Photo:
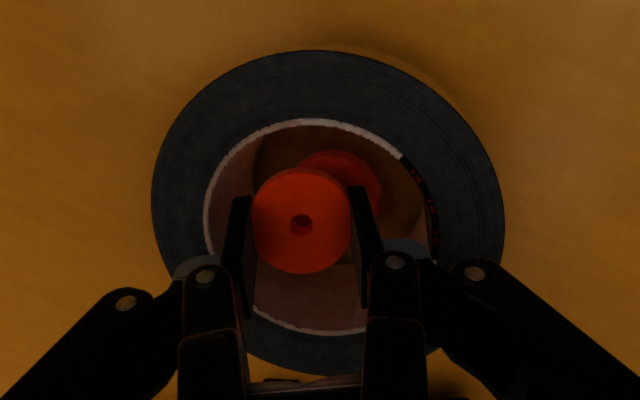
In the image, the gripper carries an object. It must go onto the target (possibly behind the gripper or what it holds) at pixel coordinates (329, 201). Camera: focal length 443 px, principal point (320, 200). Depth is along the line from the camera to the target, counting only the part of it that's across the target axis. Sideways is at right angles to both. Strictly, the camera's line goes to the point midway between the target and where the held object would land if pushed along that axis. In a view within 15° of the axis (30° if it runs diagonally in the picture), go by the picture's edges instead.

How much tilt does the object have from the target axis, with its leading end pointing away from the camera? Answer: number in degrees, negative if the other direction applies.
10
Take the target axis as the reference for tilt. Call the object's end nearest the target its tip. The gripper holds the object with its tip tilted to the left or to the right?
The tip is tilted to the left.
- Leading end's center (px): (302, 216)
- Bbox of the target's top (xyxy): [284, 156, 376, 242]
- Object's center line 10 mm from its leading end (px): (301, 225)
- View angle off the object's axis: 18 degrees
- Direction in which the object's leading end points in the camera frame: [-0.03, -0.27, 0.96]
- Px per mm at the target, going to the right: 2.6
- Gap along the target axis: 16 mm
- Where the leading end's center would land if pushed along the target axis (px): (310, 199)
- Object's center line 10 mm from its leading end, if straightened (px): (295, 228)
